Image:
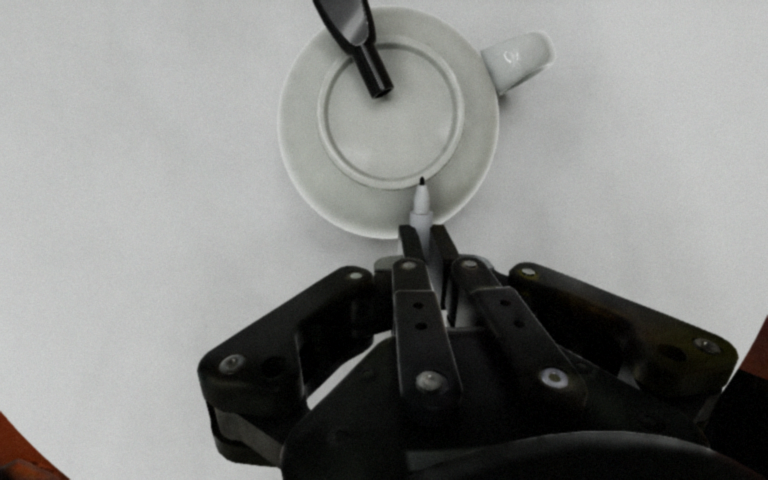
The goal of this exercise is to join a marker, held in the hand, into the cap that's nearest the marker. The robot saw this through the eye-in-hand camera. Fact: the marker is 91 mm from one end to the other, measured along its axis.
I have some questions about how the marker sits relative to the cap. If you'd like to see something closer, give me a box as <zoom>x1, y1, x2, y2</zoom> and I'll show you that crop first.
<zoom>320, 80, 520, 280</zoom>
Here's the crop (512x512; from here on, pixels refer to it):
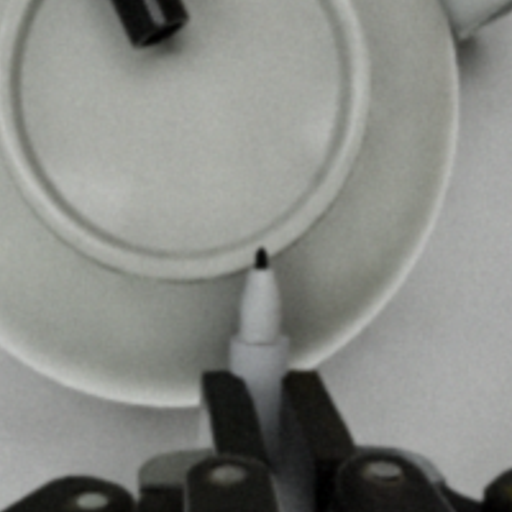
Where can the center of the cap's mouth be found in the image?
[161, 34]
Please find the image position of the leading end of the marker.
[261, 244]
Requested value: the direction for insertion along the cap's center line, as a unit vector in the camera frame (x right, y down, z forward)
[-0.44, -0.89, -0.13]
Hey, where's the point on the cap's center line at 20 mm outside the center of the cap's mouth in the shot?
[216, 151]
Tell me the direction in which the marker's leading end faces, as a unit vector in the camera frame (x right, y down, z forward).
[0.00, -0.96, -0.29]
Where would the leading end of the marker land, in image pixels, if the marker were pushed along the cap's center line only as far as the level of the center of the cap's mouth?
[165, 38]
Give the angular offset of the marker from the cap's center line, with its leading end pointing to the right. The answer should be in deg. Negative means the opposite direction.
26
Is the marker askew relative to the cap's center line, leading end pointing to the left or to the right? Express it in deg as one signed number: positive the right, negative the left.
26
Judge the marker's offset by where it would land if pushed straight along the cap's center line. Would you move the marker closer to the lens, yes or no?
Yes
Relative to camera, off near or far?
Far
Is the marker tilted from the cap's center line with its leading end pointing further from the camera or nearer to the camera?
nearer
